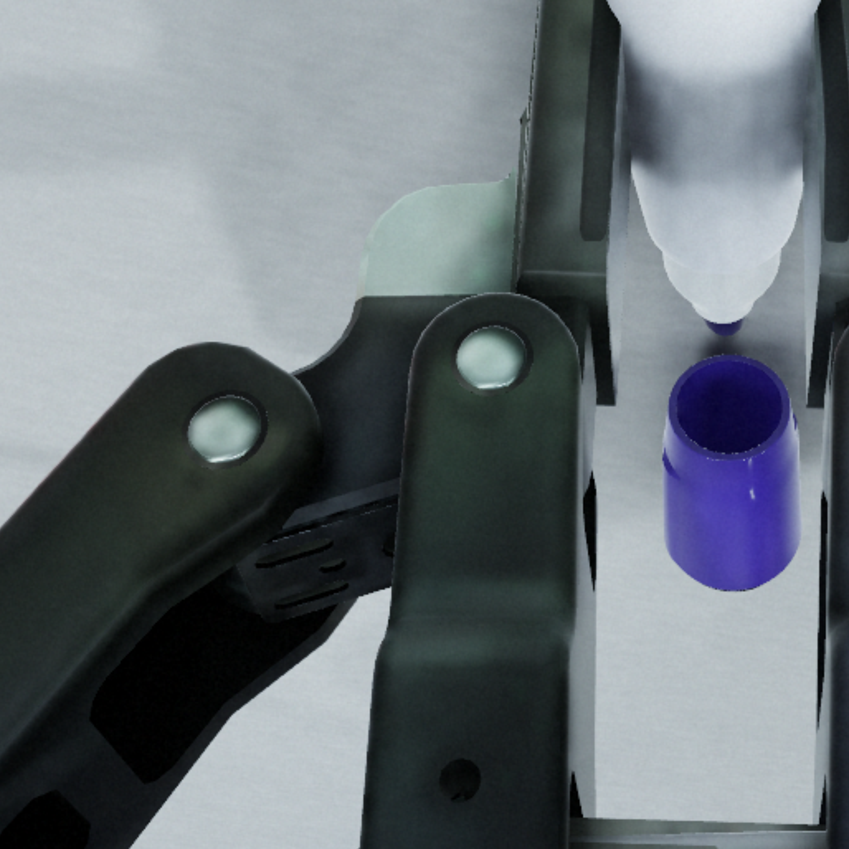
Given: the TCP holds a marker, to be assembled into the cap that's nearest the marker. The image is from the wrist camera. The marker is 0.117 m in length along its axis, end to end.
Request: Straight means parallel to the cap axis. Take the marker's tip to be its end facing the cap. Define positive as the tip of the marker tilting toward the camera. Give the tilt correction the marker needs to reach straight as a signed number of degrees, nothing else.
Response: 4.3
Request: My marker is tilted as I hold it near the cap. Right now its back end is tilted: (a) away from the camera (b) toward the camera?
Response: b
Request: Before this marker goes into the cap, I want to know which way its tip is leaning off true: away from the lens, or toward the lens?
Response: Away from the lens
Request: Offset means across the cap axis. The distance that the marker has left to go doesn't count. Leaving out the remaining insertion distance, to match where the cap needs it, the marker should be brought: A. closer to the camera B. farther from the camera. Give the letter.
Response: B
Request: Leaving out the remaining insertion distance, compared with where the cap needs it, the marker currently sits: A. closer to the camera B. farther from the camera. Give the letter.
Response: A
